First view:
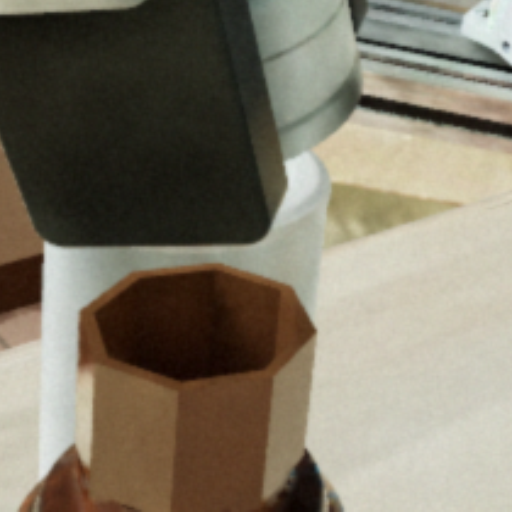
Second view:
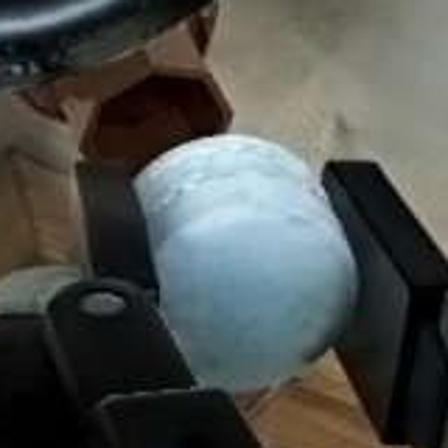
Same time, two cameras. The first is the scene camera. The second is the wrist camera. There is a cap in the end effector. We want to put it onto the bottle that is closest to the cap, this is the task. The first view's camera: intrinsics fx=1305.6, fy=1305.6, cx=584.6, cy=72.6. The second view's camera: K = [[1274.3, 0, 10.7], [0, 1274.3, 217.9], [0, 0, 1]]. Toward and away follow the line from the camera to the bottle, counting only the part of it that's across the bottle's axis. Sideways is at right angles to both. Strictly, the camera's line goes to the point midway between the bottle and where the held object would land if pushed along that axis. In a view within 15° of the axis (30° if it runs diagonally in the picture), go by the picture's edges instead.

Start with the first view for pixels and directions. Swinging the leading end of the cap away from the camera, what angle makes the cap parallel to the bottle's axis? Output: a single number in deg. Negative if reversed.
-6
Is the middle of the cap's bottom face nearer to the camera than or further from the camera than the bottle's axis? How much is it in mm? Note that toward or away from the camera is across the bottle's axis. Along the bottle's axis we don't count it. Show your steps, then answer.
The first view: leading end at [215, 102], bottle at [199, 321]
The second view: leading end at [219, 229], bottle at [156, 131]
Let g be the gap along the axis, d the offset away from the first view's camera, and s the offset to the right in the first view
s ≈ 0.0 mm
In the first view it looks 21.6 mm out along the axis: 0.84 g + 0.55 d = 21.6
In the second view it looks 1.9 mm across the axis (right is positive): 0.98 d - 0.18 s = 1.9
Solving: g = 24.4 mm, d = 1.9 mm
Answer: 1.9 mm further
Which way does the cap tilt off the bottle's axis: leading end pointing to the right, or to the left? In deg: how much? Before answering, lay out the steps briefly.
Leading end at [215, 102]
10 mm back along its center line: [197, 14]
If it were straight, that would be at [222, 9]
The difference has a component of 23.7 px to the left
At about 10.7 px/mm, that's 23.7 / 10.7 = 2.2 mm
Its rear end leans asin(2.2 / 10) = 13° that way, so its leading end points to the right
Answer: 13 deg right
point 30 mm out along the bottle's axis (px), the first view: [218, 60]
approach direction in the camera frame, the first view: [-0.17, 0.92, 0.36]
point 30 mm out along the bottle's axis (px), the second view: [219, 259]
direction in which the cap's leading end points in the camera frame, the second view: [-0.04, -0.48, 0.88]
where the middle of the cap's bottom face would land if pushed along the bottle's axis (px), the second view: [168, 127]
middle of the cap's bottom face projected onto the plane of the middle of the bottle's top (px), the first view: [200, 311]
